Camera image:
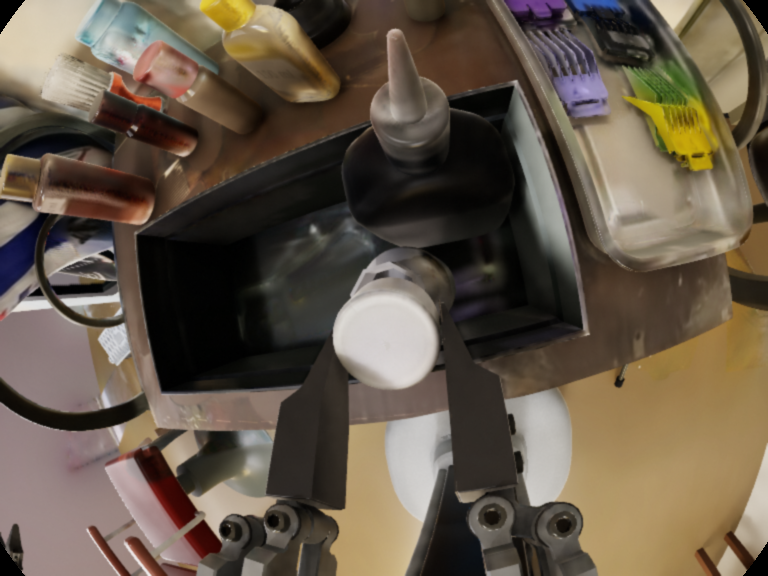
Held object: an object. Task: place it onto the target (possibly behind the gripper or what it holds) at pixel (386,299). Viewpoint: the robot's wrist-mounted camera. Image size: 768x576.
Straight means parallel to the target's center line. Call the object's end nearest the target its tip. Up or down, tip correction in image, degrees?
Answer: Down 11°
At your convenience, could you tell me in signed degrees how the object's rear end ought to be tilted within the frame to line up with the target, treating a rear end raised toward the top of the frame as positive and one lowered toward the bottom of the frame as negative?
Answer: +11°
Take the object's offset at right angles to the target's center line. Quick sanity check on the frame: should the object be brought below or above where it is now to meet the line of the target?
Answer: Above
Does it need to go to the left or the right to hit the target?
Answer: left
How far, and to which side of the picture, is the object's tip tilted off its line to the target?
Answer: 7° to the left
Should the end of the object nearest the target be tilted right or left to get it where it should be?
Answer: right
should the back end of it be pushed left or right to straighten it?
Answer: left
